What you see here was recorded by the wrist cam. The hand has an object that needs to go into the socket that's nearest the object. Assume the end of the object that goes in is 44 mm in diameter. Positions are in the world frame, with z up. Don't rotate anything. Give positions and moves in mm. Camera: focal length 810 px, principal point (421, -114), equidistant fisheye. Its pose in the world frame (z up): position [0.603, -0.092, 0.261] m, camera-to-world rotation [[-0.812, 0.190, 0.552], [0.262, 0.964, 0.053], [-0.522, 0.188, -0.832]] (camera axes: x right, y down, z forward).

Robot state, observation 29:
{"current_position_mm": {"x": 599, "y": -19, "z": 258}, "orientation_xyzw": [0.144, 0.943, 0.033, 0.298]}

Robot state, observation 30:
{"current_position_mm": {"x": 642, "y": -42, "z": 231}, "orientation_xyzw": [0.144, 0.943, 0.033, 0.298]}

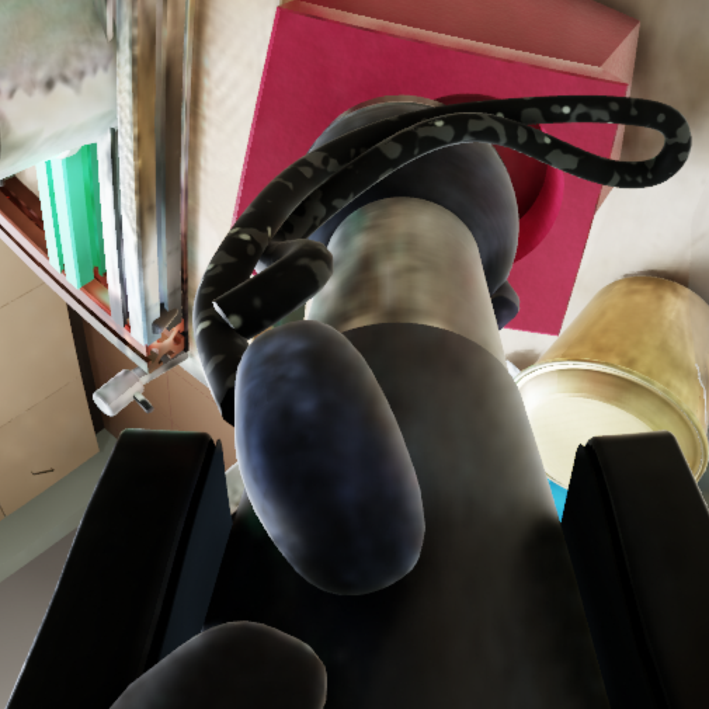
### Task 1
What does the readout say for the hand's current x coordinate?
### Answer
642 mm
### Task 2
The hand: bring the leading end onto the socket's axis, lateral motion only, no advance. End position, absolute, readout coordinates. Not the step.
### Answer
{"x": 630, "y": -31, "z": 224}
